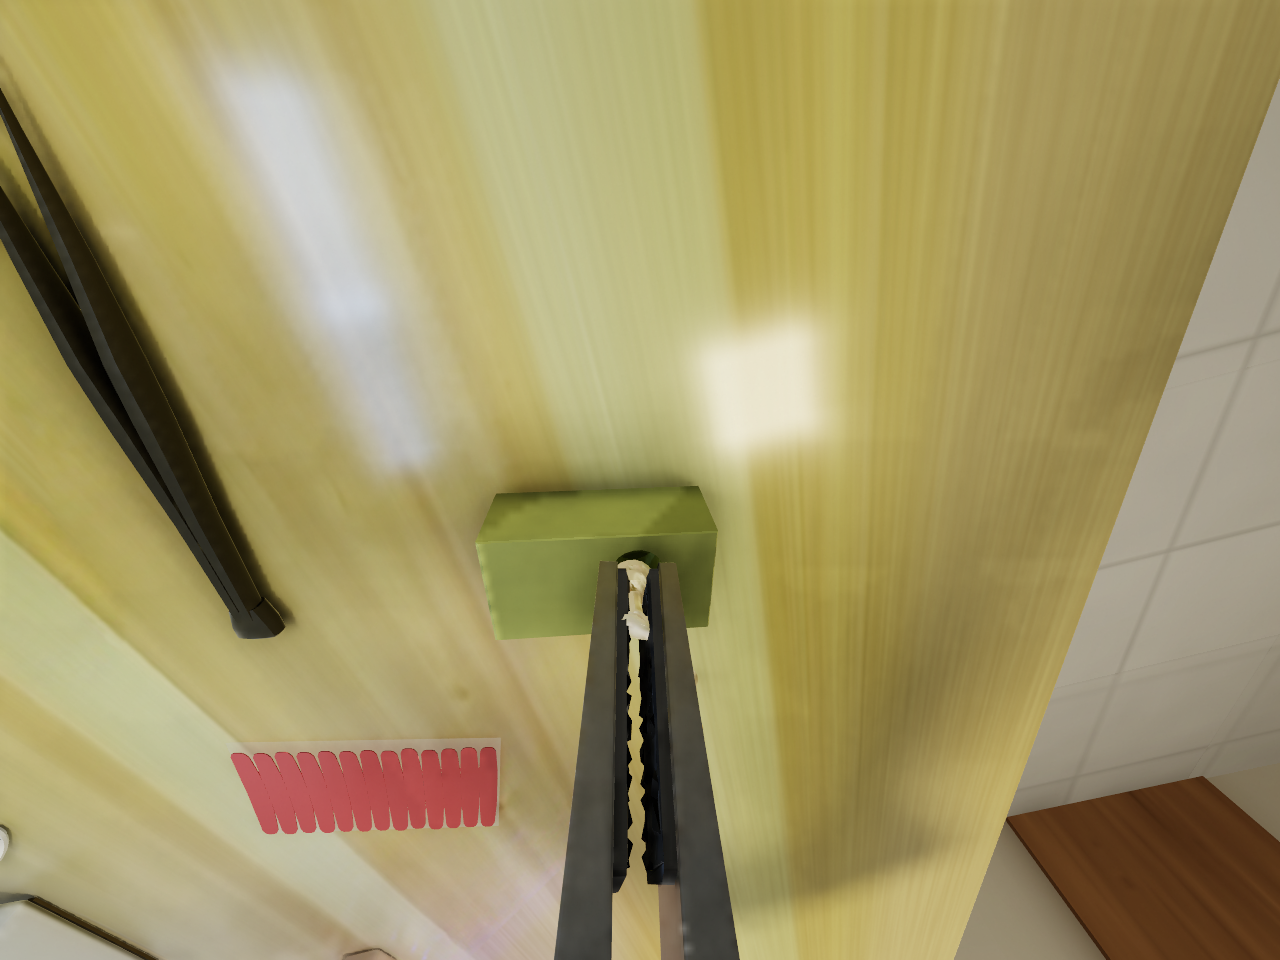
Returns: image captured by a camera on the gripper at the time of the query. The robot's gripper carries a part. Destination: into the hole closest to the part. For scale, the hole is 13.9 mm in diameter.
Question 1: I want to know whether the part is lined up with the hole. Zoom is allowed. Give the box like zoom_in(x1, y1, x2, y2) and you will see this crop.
zoom_in(520, 530, 720, 730)
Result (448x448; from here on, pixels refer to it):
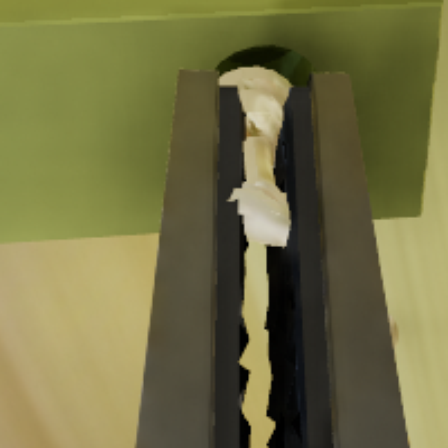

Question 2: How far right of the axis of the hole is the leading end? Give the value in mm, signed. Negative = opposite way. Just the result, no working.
-1.8

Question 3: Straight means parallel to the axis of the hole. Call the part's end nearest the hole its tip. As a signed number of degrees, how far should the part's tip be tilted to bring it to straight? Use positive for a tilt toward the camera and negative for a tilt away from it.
+16°

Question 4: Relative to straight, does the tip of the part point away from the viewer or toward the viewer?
away
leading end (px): (250, 115)
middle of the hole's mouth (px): (263, 93)
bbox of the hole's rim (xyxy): [204, 45, 321, 138]
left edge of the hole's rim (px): (204, 100)
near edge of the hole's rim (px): (258, 45)
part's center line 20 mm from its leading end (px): (262, 203)
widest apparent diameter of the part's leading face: 106 px
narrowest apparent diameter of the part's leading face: 98 px
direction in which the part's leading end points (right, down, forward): [-0.07, -0.19, 0.98]
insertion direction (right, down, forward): [-0.09, -0.46, 0.89]
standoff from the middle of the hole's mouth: 4.1 mm
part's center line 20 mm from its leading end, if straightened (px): (265, 252)
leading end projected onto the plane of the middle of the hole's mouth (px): (248, 92)
